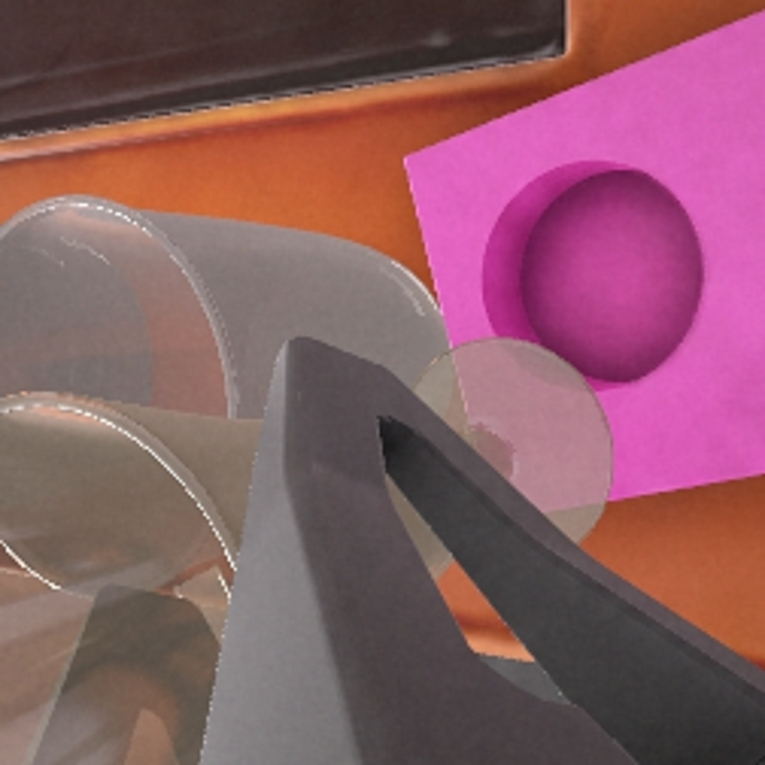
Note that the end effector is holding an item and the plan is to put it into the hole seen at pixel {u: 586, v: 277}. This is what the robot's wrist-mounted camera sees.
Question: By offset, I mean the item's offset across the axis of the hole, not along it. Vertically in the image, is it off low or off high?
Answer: Low
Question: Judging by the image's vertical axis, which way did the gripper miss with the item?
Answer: Down
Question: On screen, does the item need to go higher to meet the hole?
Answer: Yes
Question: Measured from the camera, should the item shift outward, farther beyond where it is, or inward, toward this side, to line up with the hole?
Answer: Inward
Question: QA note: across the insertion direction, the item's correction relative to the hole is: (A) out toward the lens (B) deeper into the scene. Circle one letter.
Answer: A
